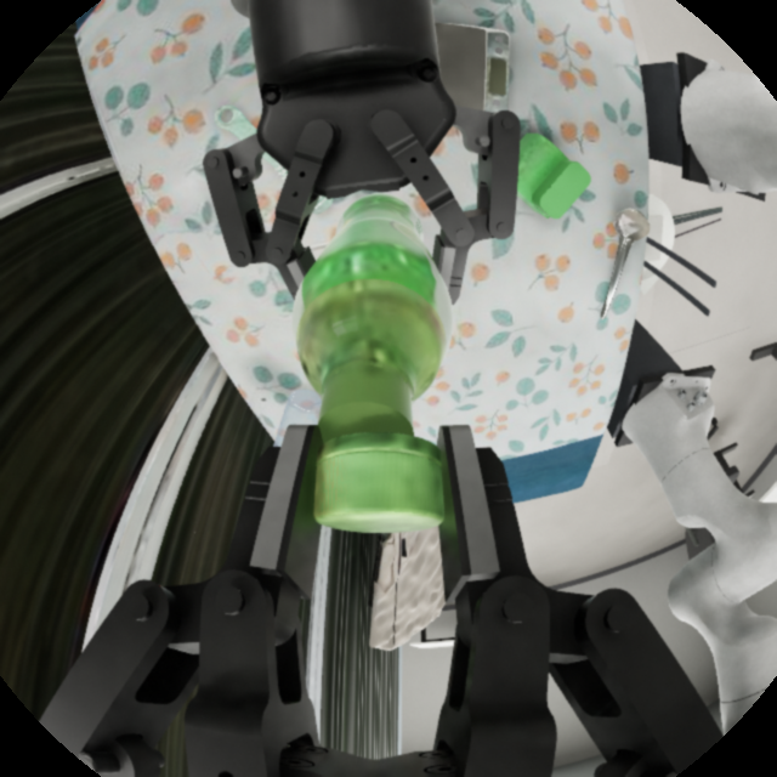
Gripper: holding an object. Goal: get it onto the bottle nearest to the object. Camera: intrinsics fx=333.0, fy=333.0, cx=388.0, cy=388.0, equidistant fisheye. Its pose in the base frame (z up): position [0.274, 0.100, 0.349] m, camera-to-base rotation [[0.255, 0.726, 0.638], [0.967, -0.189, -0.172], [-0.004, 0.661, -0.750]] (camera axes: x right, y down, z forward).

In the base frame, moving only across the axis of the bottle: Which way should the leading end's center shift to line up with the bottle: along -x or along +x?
-x
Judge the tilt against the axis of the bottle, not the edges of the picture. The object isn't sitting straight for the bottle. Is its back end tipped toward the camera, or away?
Away
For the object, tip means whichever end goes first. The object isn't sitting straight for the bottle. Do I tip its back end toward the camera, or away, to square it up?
Toward
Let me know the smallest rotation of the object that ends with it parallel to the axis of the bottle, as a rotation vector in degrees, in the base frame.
[-4, -15, 0]
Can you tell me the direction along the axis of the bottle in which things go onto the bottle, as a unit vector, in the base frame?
[0.00, 0.00, -1.00]
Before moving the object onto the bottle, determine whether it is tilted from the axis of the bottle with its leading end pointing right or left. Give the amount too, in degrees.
left, 1°
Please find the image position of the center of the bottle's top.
(364, 437)
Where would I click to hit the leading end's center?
(379, 457)
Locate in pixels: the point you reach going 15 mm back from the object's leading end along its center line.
(378, 517)
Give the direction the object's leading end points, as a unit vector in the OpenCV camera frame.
[0.00, -0.84, 0.54]
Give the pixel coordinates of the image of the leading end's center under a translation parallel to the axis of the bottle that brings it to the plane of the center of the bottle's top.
(380, 438)
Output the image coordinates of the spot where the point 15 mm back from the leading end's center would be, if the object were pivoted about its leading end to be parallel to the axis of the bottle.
(378, 511)
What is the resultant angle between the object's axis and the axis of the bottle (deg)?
16°
